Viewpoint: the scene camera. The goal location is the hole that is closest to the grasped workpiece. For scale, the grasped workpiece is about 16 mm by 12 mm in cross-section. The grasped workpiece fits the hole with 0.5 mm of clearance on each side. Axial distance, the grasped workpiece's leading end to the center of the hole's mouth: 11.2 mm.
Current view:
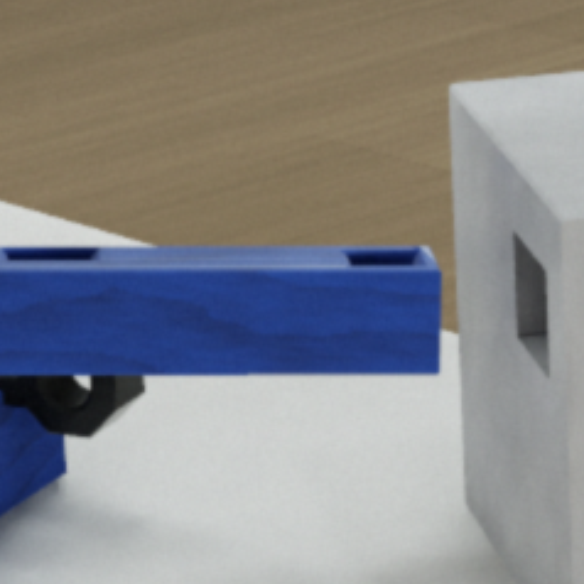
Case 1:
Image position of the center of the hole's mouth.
[531, 304]
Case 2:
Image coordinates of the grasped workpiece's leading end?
[435, 309]
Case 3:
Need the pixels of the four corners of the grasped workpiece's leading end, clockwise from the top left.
[430, 245], [441, 270], [440, 375], [429, 347]
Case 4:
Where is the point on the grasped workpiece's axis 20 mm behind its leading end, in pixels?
[260, 310]
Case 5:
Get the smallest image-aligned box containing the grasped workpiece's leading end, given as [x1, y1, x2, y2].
[429, 245, 441, 375]
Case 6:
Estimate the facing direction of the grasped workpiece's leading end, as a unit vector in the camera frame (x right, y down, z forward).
[1.00, 0.00, 0.04]
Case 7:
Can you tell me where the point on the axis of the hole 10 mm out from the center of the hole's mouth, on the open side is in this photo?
[445, 312]
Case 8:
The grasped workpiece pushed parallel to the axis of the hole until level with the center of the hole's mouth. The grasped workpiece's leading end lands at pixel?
[530, 300]
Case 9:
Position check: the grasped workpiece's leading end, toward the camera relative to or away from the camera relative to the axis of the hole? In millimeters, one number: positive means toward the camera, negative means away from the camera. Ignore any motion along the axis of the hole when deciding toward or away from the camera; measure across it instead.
-0.2
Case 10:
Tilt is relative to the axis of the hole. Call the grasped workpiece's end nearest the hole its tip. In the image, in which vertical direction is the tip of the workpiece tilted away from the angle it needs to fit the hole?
Down
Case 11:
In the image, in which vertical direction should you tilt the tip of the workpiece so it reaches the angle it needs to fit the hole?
Up
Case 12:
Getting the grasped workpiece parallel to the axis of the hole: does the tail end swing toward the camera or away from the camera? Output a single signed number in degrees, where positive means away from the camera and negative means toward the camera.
-5.7
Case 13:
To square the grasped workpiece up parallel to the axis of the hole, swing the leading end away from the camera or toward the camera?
away
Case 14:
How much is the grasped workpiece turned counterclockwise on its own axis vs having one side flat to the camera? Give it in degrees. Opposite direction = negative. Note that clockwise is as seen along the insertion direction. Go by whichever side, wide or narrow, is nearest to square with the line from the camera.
-10.9
